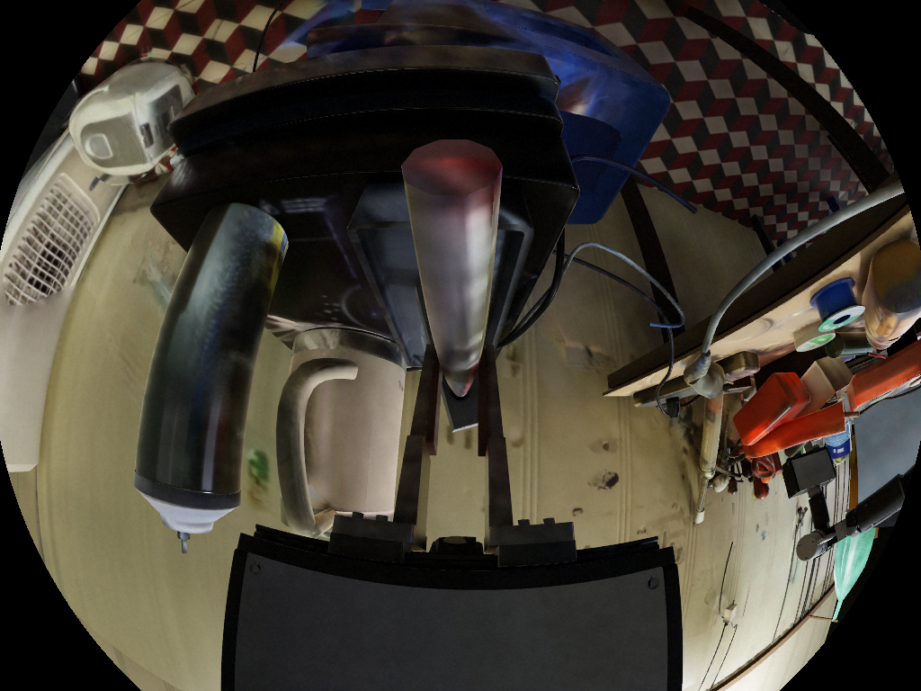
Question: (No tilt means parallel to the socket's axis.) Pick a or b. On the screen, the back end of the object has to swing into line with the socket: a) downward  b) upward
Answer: a
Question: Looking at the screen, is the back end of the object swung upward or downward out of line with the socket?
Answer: upward
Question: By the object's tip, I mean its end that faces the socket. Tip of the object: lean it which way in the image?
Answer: Left
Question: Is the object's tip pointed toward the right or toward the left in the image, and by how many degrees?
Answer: Toward the right, 7°
